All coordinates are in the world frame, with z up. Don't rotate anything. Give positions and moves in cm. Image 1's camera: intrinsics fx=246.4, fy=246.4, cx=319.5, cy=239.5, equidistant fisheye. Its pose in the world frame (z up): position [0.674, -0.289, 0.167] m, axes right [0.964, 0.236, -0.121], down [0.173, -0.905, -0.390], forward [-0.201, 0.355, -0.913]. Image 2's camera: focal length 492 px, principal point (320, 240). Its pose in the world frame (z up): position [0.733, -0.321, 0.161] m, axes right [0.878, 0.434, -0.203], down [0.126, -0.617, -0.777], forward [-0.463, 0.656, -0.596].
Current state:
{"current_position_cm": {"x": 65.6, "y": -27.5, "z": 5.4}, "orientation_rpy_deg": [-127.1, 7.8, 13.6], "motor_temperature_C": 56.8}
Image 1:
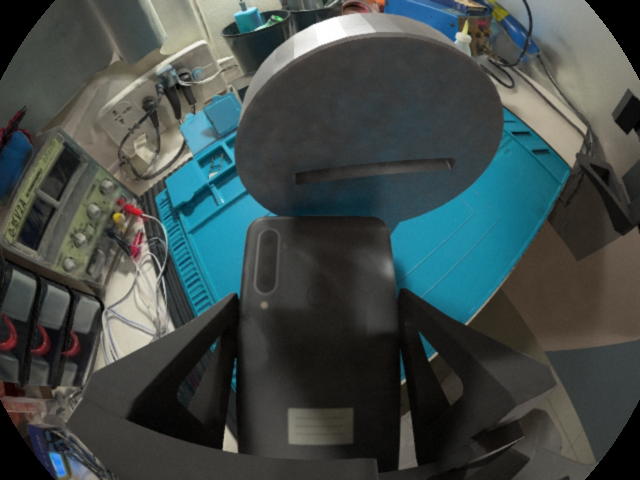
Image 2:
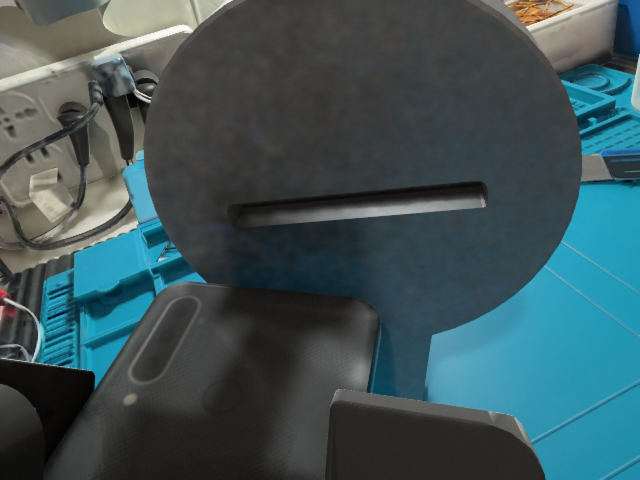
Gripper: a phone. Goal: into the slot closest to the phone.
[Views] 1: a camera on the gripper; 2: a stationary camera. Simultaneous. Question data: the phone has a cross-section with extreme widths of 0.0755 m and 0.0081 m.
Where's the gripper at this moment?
{"x": 65.6, "y": -27.5, "z": 5.4}
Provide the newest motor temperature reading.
56.8 C
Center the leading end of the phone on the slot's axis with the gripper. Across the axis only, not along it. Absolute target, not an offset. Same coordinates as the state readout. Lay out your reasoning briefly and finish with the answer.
Now at {"x": 65.6, "y": -27.5, "z": 5.4}
Move by {"x": 3.0, "y": 1.0, "z": 2.9}
x: 65.6 + 3.0 = 68.6
y: -27.5 + 1.0 = -26.5
z: 5.4 + 2.9 = 8.3
So: {"x": 68.6, "y": -26.5, "z": 8.3}
